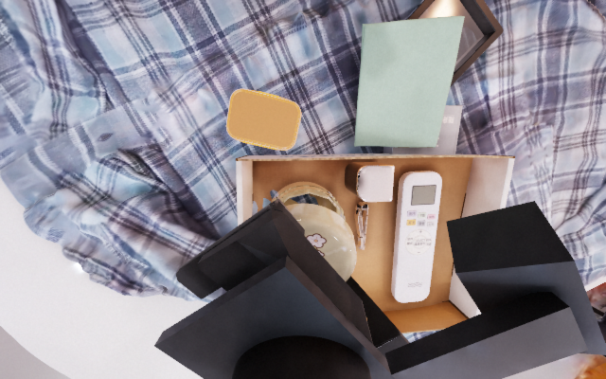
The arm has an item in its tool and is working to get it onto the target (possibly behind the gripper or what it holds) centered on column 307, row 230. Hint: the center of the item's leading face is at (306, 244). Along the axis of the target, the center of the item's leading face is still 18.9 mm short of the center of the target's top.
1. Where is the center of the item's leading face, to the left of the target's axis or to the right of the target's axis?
Left

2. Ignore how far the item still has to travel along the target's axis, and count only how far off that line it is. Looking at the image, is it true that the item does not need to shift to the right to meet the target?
No

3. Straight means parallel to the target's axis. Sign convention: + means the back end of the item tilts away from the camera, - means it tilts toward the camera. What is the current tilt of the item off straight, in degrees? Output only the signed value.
+11.6

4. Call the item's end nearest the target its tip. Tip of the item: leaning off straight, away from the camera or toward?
Toward

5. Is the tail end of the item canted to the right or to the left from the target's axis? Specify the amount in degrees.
Left, 13.6°

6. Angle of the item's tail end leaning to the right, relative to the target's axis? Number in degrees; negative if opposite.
-13.6

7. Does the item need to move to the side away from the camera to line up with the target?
No
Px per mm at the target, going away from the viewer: 1.1
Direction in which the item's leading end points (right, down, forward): [0.10, -0.45, 0.89]
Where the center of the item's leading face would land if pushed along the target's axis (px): (303, 234)
